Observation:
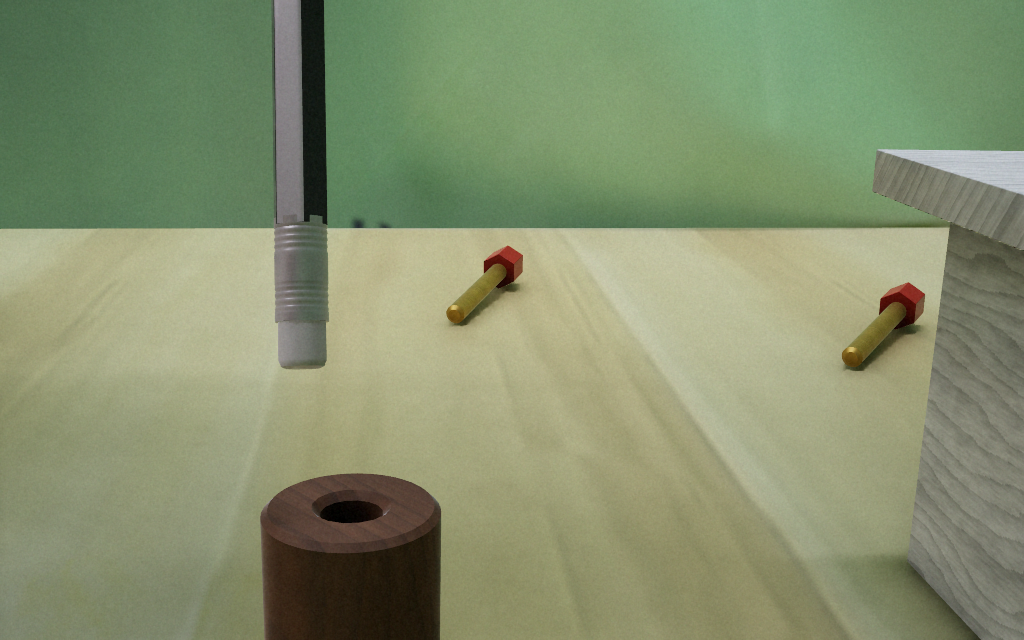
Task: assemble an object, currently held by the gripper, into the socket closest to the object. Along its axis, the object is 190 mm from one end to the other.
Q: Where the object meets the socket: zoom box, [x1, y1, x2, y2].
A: [140, 30, 710, 600]
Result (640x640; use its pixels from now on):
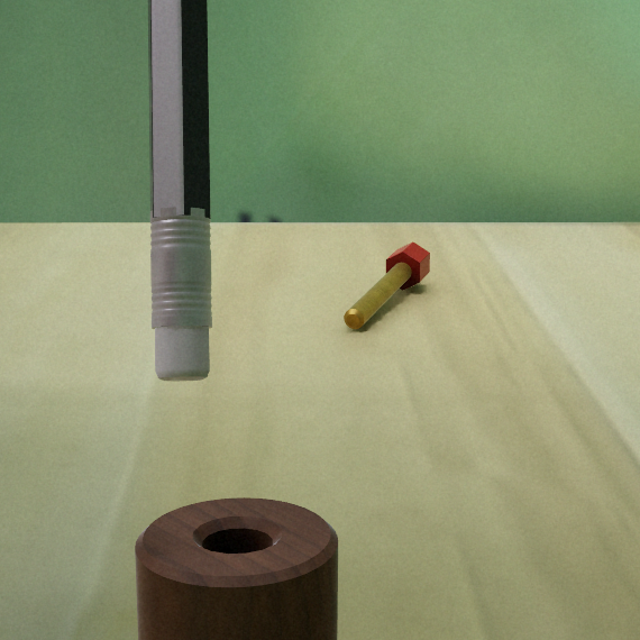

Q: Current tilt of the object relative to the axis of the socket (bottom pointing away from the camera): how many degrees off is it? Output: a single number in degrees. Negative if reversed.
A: -20
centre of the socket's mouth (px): [237, 534]
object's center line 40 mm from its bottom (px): [178, 63]
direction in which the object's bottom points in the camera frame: [0.03, 1.00, -0.08]
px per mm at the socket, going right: 7.8
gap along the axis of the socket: 21.2 mm
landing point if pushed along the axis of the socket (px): [186, 538]
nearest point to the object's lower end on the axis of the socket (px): [235, 377]
